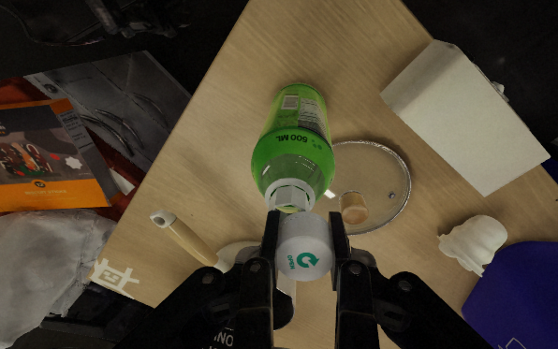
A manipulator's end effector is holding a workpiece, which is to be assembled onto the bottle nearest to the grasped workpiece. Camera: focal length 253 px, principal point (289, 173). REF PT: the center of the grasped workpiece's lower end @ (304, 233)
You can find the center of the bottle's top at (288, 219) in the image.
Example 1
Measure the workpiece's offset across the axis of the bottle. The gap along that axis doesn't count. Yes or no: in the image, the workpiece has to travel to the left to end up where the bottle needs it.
Yes

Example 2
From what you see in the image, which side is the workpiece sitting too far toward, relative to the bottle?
The right

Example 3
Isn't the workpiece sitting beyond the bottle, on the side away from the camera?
Yes

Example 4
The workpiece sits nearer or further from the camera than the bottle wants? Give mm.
Further, 3 mm.

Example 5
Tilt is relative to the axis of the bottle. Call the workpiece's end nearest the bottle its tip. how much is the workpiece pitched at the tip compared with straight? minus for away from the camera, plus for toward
-6°

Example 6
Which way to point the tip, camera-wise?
Toward the camera.
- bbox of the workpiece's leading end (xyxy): [277, 211, 331, 253]
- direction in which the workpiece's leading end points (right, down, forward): [0.06, -0.43, 0.90]
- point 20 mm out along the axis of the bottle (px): (285, 245)
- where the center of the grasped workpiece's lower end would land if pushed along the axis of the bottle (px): (304, 224)
